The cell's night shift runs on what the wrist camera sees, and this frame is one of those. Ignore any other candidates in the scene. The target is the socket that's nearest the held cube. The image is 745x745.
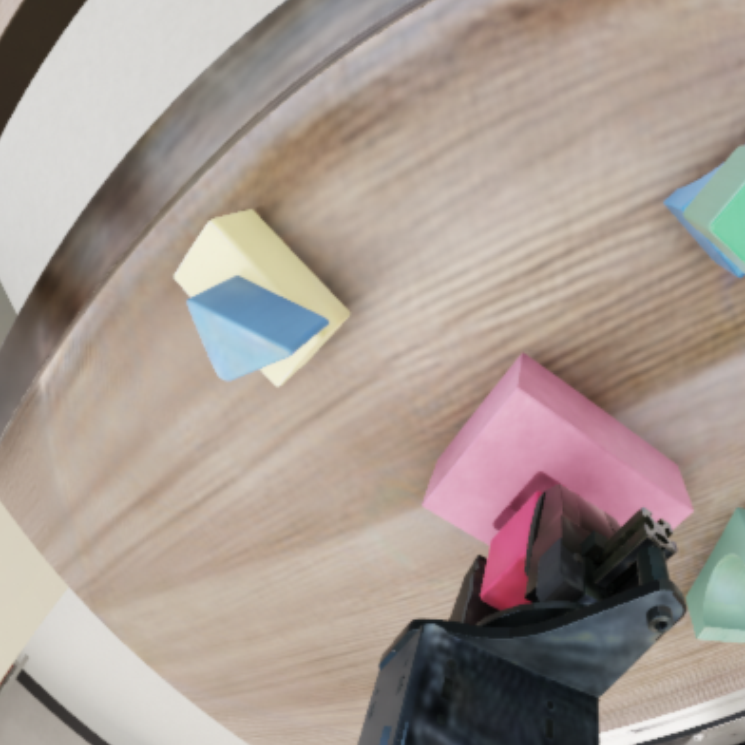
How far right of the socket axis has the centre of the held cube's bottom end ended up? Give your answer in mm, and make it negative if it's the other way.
-0.6
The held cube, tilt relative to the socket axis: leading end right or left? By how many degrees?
1° right
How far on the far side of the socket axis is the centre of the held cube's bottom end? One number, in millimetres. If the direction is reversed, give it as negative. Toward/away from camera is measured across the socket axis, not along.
-3.3
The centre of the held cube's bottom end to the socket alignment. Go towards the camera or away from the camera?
away
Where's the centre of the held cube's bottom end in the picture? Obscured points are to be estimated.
(547, 537)
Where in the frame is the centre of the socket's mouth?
(549, 520)
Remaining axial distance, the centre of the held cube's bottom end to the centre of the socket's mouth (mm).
13.6 mm
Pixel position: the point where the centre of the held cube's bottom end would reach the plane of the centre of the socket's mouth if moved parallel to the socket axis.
(547, 513)
